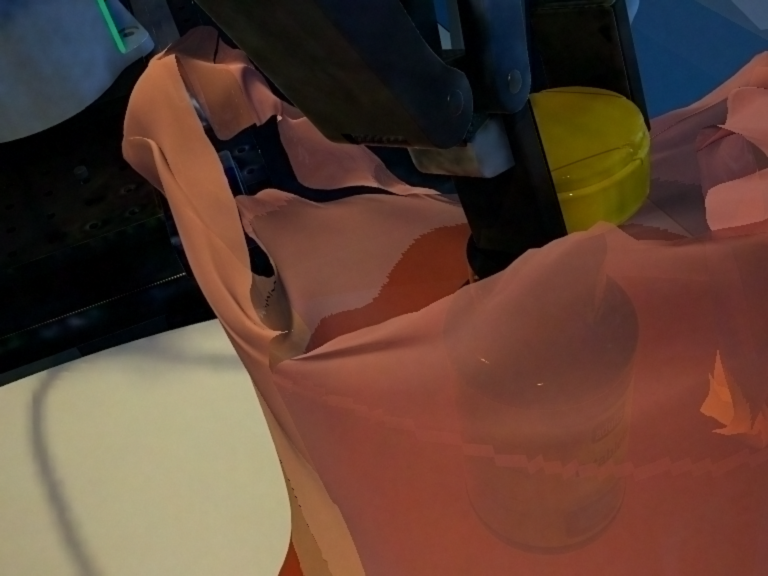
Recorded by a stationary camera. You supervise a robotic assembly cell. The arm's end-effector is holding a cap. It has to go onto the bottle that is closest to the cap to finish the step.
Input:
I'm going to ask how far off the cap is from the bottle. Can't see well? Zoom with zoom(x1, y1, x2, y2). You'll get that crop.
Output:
zoom(390, 50, 740, 400)
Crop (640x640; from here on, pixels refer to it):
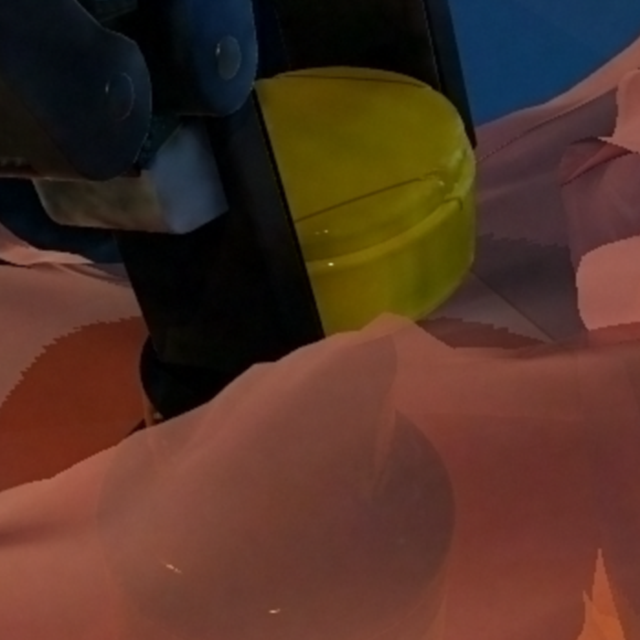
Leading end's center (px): (318,254)
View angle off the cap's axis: 54°

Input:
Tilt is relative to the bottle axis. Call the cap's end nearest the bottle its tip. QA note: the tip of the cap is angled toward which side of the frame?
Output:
Right
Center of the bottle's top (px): (266,359)

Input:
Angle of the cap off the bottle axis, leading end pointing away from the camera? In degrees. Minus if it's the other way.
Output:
-4

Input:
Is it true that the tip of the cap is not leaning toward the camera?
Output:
No

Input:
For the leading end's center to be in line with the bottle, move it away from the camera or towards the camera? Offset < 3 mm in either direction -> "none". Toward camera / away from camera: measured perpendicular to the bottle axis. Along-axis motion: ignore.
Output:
Towards

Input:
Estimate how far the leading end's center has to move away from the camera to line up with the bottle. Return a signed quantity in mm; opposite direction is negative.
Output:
-14.8
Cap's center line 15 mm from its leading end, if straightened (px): (317,161)
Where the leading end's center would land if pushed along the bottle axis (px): (318,281)
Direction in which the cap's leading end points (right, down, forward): [0.25, 0.73, 0.63]
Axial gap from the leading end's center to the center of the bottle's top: 4.7 mm
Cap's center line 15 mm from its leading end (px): (304,158)
